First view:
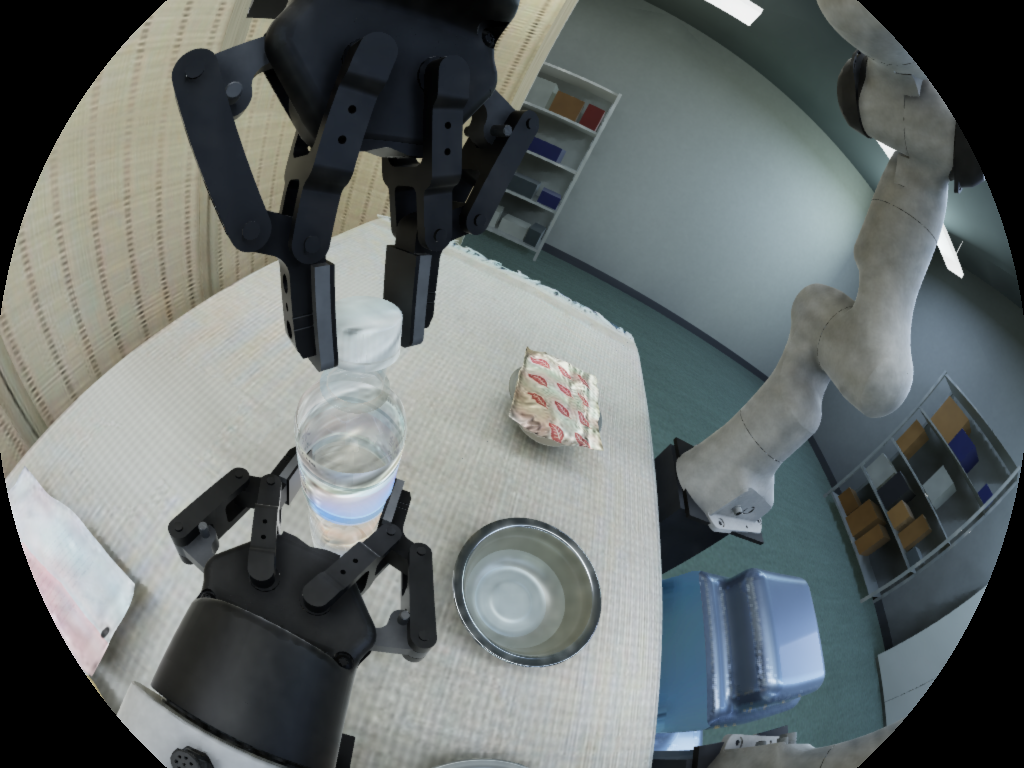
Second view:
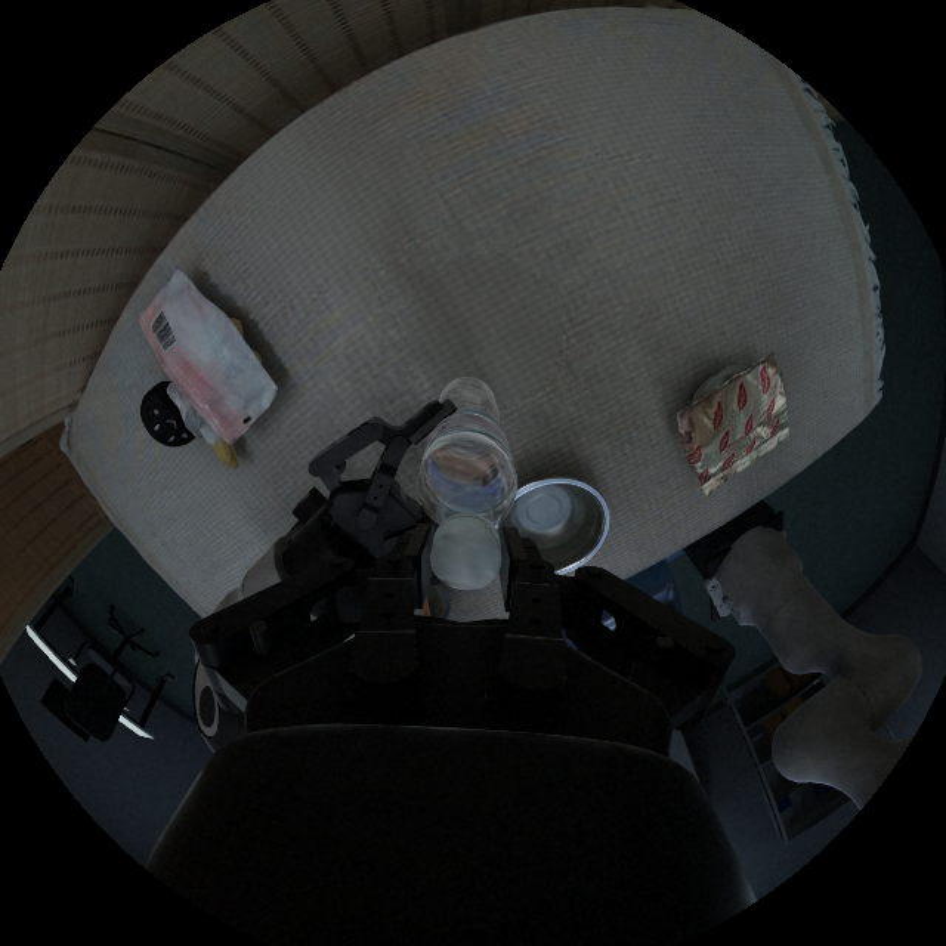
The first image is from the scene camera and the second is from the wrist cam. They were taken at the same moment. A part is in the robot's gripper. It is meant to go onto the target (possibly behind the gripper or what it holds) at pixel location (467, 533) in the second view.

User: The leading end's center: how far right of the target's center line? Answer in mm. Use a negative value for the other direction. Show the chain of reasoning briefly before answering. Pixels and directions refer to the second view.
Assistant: Leading end at (466, 543), target at (467, 533)
Gap along the axis ≈ 5.2 mm
Pushed straight on, it lands at (466, 536)
Its miss has a component of 1.2 px left
Scale that way ≈ 2.16 px/mm
Offset = 1.2 / 2.16 = 0.6 mm
So: -0.6

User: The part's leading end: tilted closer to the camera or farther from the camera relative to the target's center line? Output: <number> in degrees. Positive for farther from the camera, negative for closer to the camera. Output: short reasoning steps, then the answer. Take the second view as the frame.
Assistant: Leading end at (466, 543)
10 mm back along its center line: (465, 554)
If it were straight, that would be at (466, 558)
The difference has a component of 3.1 px closer to the camera
At about 1.75 px/mm, that's 3.1 / 1.75 = 1.8 mm
Its back end leans asin(1.8 / 10) = 10° that way, so its leading end points farther from the camera
So: +10

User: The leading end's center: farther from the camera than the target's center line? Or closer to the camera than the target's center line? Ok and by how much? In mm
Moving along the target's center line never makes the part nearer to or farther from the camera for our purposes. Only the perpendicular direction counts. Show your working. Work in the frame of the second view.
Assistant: The second view: leading end at (466, 543), target at (467, 533)
The first view: leading end at (361, 349), target at (359, 355)
Let g be the gap along the axis, d the offset away from the second view's camera, and s the offset to the right in the second view
s ≈ -0.5 mm
In the second view it looks 4.8 mm out along the axis: 0.6 g + 0.8 d = 4.8
In the first view it looks 2.6 mm out along the axis: 0.76 g - 0.54 d + 0.36 s = 2.6
Solving: g = 5.2 mm, d = 2.1 mm
So: Farther, 2.1 mm
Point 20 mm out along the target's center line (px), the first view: (366, 314)
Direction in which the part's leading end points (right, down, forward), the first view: [-0.24, 0.79, 0.57]
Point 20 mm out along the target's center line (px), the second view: (468, 562)
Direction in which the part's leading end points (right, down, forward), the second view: [0.02, -0.30, 0.95]
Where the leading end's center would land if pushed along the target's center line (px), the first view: (360, 359)

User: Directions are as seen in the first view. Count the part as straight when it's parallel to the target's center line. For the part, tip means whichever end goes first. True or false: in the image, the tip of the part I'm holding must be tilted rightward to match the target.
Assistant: False
